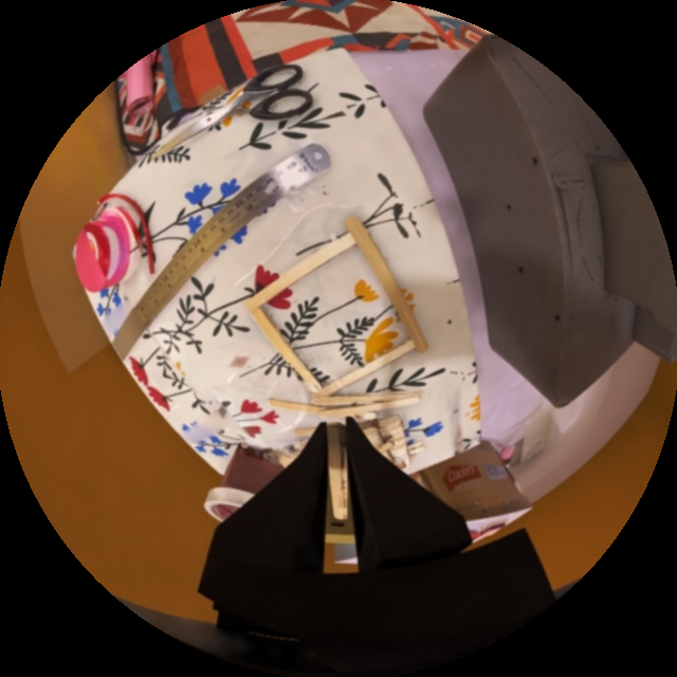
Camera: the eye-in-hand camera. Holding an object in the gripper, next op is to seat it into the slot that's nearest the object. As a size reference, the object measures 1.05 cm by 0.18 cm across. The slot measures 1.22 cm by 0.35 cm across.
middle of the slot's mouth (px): [337, 524]
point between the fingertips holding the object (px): [336, 428]
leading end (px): [340, 518]

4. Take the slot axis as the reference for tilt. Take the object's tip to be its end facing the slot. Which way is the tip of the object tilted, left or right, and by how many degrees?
Right, 7.4 degrees

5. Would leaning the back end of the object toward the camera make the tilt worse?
Yes

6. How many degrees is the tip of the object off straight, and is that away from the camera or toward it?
4.6°, away from the camera
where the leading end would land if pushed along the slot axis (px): [336, 529]
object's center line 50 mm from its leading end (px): [339, 493]
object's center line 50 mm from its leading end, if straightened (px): [350, 491]

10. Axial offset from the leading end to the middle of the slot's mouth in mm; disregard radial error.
Hard to tell at this size: about 12 to 37 mm. A closer look would help.

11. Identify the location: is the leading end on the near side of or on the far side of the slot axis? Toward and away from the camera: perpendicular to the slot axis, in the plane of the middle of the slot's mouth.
near side
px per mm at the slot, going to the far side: 0.9
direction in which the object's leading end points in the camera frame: [0.02, 0.90, 0.43]
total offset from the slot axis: 5.8 mm
